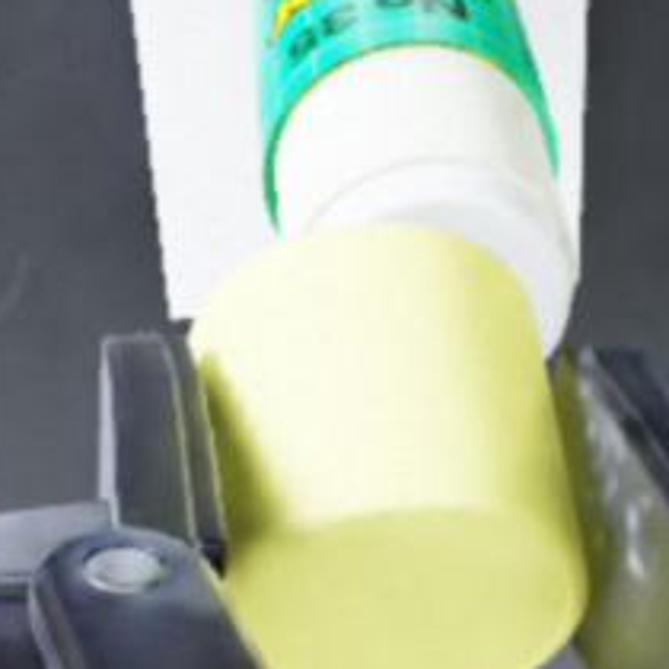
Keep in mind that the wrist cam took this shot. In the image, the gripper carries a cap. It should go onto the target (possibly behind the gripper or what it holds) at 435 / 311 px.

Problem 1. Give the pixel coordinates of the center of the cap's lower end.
(360, 346)
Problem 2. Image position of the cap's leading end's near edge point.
(338, 224)
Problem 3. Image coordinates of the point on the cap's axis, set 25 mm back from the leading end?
(392, 577)
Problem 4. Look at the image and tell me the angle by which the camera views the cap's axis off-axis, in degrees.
47.9°
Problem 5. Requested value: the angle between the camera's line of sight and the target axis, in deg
35.4°
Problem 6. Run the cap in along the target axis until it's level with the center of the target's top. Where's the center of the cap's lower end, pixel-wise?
(353, 293)
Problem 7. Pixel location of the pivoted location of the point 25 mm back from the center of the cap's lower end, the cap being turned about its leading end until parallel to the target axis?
(384, 533)
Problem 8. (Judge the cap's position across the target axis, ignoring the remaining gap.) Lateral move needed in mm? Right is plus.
7 mm
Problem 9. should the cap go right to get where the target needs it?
yes
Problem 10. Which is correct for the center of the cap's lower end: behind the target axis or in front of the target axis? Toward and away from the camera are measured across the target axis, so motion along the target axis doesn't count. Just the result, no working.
in front
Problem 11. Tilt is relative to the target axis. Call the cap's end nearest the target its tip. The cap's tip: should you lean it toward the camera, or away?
away
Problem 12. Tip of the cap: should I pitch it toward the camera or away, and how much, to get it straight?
Away, 11.9°
